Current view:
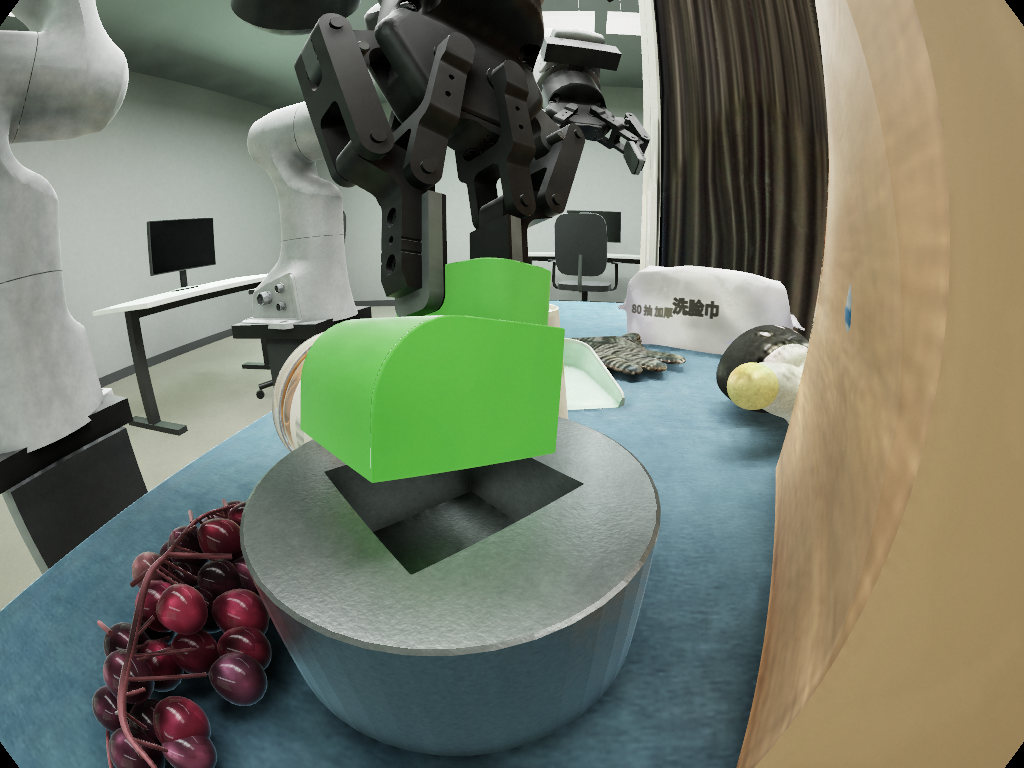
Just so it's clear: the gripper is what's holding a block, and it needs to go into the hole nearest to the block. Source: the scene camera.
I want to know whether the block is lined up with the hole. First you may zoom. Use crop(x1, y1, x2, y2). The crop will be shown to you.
crop(100, 150, 660, 710)
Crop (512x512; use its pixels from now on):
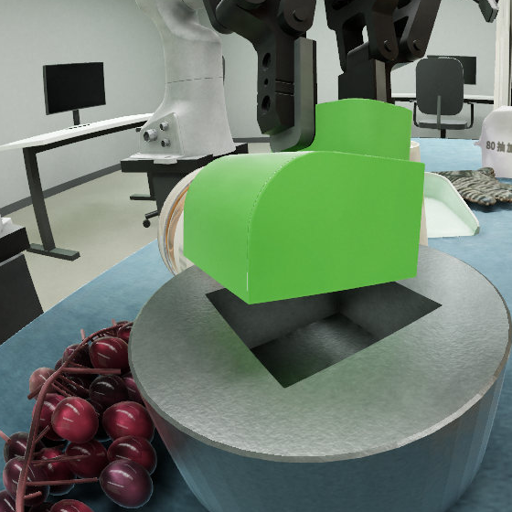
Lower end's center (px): (291, 267)
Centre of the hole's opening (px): (316, 302)
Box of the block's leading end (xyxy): [183, 246, 416, 304]
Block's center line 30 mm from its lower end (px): (295, 180)
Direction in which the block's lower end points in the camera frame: [-0.07, 0.99, 0.09]
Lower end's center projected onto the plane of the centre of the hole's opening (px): (295, 298)
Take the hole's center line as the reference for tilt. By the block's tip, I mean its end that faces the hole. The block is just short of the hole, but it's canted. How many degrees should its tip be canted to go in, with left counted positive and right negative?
-7°
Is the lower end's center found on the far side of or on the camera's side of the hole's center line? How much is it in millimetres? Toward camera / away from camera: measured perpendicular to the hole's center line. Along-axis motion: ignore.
Far side, 4.1 mm
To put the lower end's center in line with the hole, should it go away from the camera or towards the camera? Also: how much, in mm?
Towards, 4.1 mm
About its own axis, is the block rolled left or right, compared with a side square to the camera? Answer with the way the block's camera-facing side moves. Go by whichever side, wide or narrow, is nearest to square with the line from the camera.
Right
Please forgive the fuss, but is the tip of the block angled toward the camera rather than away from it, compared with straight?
Yes
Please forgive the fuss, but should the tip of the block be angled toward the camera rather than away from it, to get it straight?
No
